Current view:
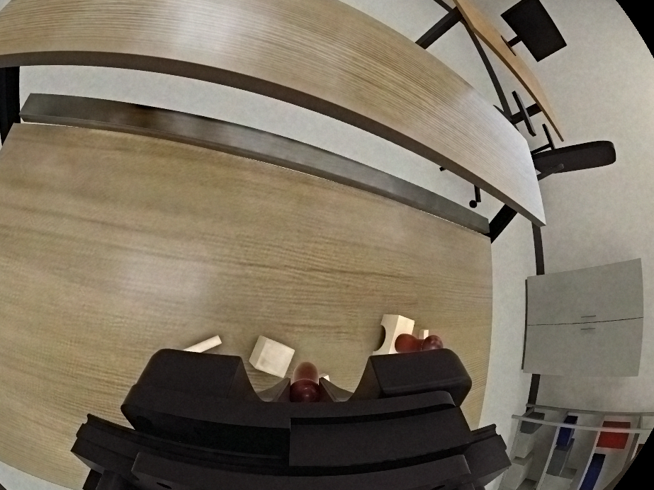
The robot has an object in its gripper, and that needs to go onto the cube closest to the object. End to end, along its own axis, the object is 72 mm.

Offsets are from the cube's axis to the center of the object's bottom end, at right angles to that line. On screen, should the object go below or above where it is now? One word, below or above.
above
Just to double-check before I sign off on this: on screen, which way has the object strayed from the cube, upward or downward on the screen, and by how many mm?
Downward, 2.8 mm
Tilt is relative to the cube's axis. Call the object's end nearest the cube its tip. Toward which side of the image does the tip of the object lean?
Right
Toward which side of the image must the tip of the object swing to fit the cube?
Left
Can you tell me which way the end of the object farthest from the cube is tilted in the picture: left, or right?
Left
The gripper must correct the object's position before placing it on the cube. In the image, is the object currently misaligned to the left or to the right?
To the right
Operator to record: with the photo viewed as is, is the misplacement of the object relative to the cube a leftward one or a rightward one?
Rightward
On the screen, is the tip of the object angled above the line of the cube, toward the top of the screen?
No
